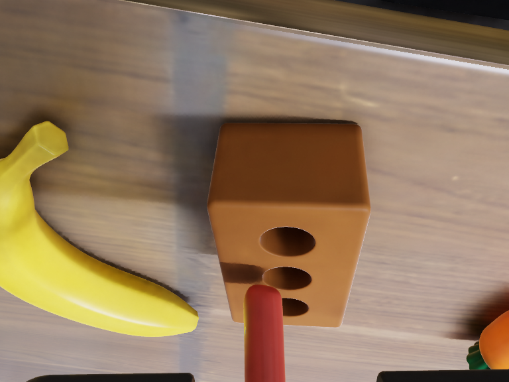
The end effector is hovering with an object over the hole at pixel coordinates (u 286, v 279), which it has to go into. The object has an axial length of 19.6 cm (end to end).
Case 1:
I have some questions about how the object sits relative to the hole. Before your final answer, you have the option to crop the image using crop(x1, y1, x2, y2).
crop(190, 202, 370, 382)
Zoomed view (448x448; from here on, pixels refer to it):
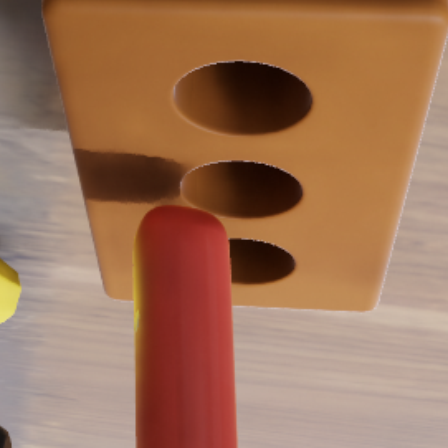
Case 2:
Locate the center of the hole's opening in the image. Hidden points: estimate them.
(240, 191)
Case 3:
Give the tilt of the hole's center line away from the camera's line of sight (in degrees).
61.9
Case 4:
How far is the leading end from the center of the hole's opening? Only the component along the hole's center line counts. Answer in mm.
6.1 mm
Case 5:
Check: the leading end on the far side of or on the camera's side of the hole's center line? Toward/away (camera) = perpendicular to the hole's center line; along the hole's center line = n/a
camera's side
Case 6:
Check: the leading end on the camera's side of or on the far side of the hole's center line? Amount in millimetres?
2.6 mm to the camera's side
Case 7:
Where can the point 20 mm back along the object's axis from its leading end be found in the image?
(173, 336)
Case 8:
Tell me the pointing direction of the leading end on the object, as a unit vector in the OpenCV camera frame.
[0.06, -0.77, 0.64]
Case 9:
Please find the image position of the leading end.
(180, 214)
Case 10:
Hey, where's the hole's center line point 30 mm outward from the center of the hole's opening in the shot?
(235, 374)
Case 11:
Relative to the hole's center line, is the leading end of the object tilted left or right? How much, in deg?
0.5° left
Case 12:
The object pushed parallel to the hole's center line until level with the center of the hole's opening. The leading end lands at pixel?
(182, 180)
